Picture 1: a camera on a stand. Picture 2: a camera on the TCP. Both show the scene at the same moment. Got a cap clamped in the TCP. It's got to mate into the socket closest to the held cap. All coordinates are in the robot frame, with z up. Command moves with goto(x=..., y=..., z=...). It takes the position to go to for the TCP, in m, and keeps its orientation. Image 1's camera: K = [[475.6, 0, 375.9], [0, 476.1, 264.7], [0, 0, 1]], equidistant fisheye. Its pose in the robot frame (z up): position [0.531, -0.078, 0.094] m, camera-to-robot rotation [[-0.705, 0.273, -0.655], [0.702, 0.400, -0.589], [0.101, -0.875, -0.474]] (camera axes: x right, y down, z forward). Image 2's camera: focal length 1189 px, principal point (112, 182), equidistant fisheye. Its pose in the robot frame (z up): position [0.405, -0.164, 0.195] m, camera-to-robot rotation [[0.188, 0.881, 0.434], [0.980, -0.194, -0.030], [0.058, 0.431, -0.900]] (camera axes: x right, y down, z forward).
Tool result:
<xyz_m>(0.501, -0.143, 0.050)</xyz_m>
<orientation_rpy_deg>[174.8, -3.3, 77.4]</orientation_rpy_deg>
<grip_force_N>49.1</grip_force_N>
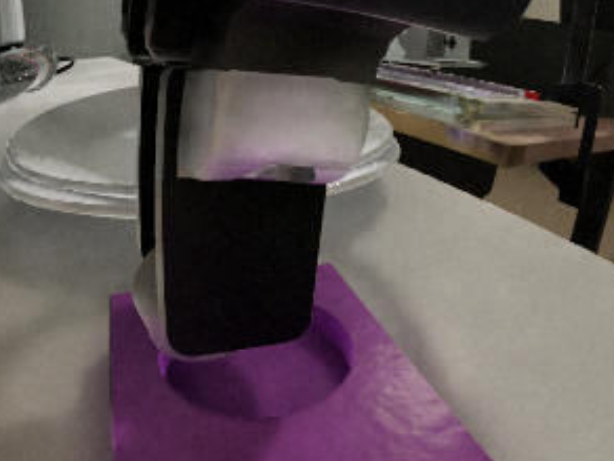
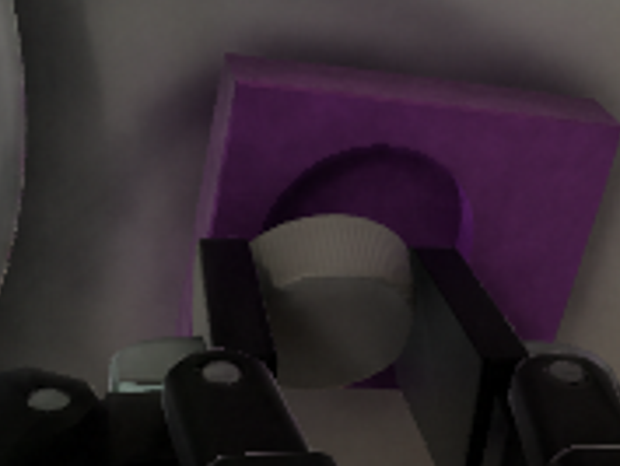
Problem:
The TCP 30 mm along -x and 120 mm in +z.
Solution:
goto(x=0.471, y=-0.143, z=0.170)

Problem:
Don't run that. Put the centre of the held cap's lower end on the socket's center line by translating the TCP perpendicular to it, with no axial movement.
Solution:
goto(x=0.500, y=-0.134, z=0.050)
